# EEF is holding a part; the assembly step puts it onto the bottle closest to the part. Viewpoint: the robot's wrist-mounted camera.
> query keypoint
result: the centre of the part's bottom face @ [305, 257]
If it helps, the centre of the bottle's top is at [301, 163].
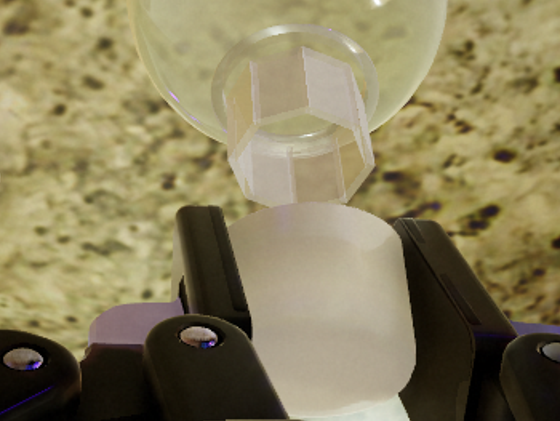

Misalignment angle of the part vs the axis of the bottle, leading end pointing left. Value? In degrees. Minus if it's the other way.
-1
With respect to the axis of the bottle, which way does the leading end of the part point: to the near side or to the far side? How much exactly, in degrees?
near side, 11 degrees
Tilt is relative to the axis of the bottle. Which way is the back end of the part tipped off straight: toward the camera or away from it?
The back end is tipped away from the camera.
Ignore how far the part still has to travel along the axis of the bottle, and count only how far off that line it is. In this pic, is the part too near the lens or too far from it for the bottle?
Too far
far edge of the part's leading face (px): [311, 306]
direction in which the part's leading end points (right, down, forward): [0.06, -0.75, 0.66]
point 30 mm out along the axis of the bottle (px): [317, 308]
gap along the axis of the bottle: 17.7 mm
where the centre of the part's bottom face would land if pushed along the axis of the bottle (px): [296, 175]
